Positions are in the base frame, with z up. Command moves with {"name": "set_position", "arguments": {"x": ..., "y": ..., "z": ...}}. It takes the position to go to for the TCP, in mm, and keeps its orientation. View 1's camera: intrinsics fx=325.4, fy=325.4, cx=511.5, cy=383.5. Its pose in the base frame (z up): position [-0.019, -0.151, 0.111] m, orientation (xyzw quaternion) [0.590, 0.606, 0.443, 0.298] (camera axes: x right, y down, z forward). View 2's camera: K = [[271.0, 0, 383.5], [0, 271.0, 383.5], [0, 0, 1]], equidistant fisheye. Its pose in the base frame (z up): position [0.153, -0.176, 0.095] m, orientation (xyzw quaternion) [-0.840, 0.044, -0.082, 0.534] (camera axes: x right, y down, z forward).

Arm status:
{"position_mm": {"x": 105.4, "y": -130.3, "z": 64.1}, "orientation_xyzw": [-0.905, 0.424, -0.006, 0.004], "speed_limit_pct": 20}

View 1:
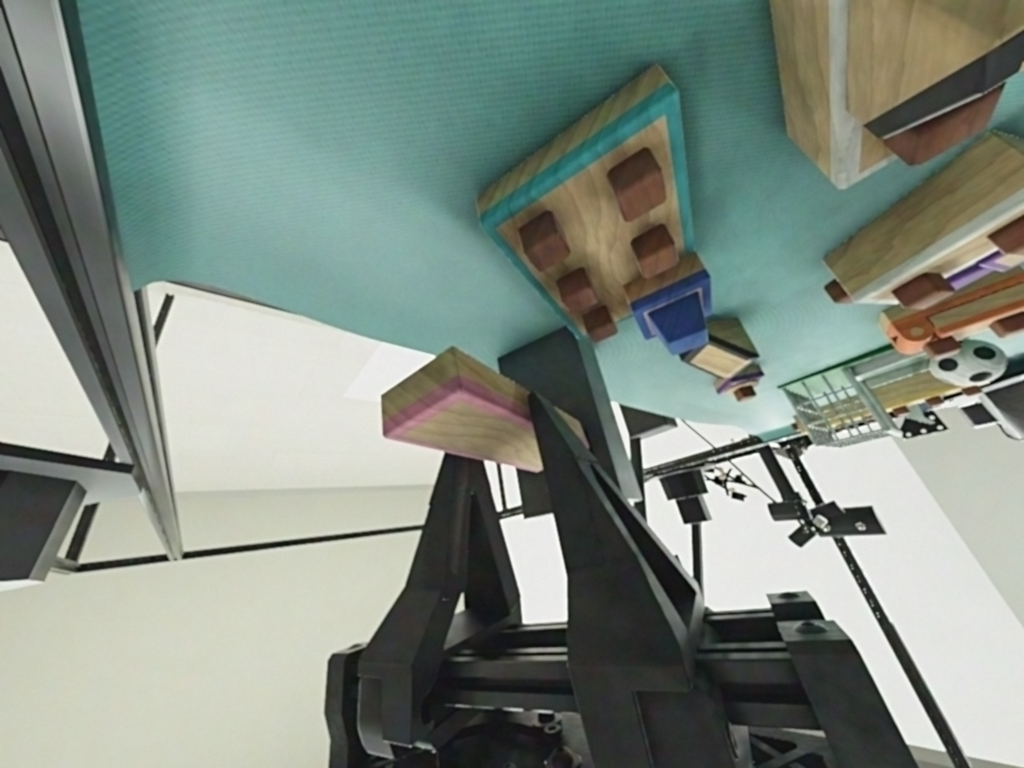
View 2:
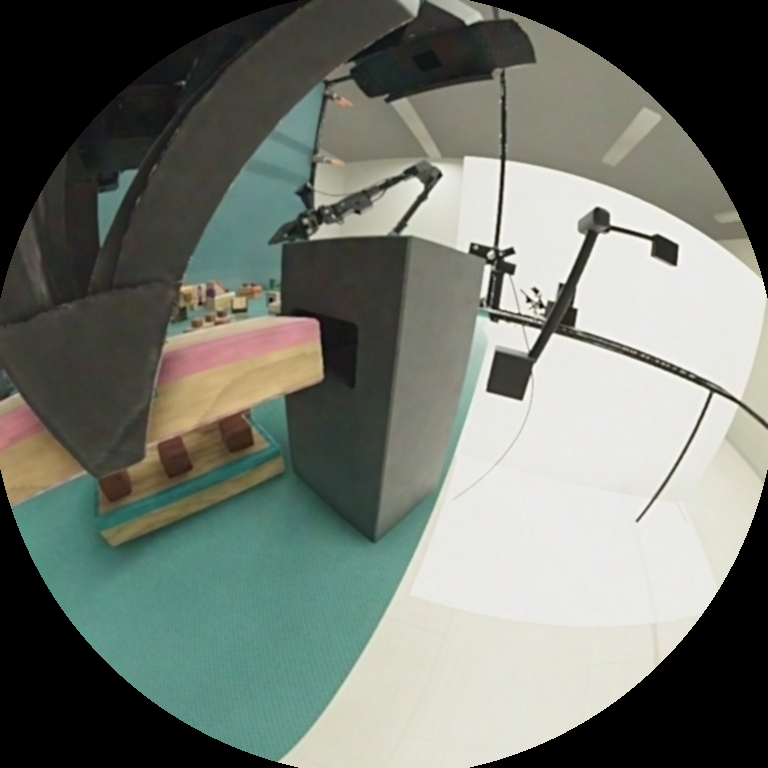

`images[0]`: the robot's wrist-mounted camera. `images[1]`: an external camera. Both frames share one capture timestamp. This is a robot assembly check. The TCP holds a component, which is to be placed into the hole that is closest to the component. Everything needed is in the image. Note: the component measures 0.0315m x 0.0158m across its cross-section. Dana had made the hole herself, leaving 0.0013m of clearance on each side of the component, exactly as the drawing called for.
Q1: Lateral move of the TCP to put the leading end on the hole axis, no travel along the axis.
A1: {"name": "set_position", "arguments": {"x": 106.7, "y": -131.9, "z": 63.2}}
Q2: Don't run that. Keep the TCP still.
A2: {"name": "set_position", "arguments": {"x": 105.4, "y": -130.3, "z": 64.1}}
